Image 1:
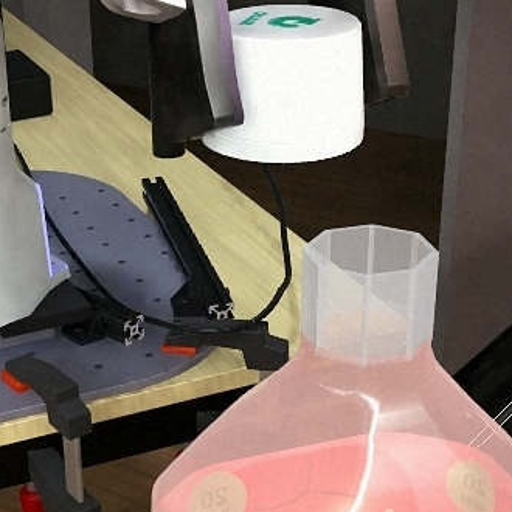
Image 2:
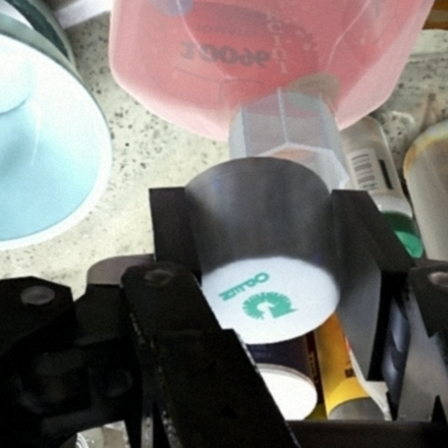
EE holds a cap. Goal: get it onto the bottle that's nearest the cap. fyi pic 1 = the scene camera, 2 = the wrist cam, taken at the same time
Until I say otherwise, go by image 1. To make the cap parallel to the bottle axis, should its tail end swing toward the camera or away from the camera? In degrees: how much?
0°

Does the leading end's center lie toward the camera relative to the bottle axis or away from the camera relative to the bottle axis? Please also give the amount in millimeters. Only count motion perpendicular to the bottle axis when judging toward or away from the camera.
Away, 5.7 mm
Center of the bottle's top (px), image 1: [369, 249]
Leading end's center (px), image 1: [281, 136]
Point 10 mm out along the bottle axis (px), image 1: [371, 204]
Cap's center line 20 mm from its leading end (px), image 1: [284, 38]
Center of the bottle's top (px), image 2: [290, 184]
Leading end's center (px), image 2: [251, 211]
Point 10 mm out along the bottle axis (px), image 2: [295, 214]
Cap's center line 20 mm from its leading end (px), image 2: [261, 288]
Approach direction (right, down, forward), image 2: [0.03, -0.72, 0.69]
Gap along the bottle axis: 22.5 mm
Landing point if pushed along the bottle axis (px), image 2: [243, 138]
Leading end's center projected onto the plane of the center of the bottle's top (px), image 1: [280, 238]

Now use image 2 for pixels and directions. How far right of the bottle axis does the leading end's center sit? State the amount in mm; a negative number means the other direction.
-9.3

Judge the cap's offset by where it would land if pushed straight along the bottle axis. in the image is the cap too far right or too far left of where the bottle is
too far left
